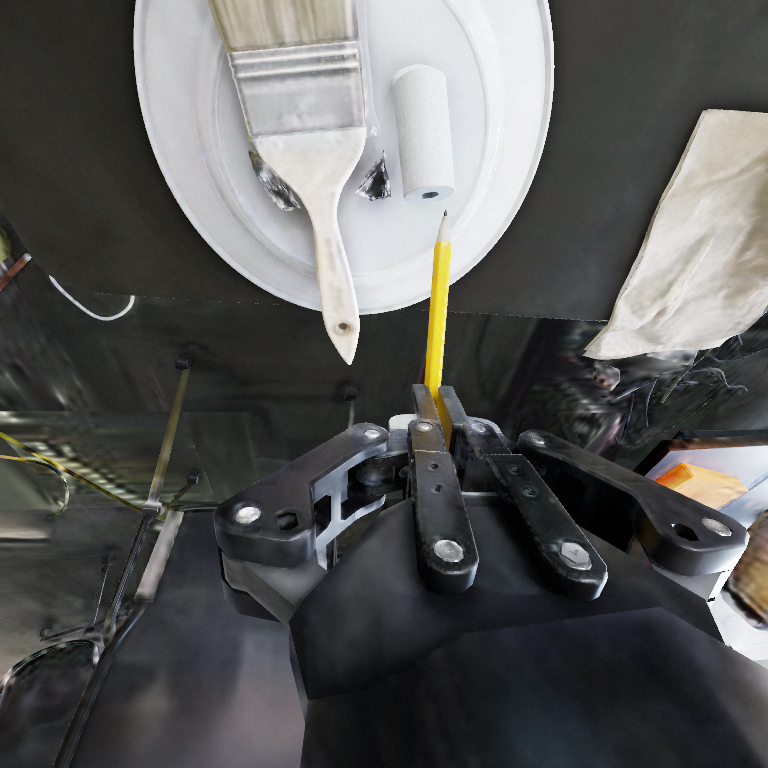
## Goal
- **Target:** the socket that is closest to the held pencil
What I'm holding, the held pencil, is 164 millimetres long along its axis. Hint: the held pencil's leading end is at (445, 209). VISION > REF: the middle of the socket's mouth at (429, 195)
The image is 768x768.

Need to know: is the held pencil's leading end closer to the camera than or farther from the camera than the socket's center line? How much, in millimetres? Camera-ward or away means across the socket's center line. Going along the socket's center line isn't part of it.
closer, 1.4 mm
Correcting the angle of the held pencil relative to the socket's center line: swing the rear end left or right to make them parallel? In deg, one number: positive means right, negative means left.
10
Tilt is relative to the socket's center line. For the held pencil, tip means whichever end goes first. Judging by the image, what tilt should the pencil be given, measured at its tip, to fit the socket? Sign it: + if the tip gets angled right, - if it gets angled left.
-10°
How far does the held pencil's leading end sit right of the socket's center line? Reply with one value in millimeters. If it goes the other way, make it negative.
6.3
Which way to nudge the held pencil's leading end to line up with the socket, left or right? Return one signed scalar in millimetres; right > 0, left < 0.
-6.3
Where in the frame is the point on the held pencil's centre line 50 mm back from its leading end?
(436, 330)
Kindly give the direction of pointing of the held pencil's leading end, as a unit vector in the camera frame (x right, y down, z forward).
[0.05, -0.98, -0.17]
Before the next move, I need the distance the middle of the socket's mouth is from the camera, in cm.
17.7 cm
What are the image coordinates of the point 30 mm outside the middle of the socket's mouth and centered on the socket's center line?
(435, 268)
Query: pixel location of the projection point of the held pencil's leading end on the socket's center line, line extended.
(430, 213)
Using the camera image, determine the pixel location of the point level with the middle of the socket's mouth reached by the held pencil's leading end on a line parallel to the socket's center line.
(444, 191)
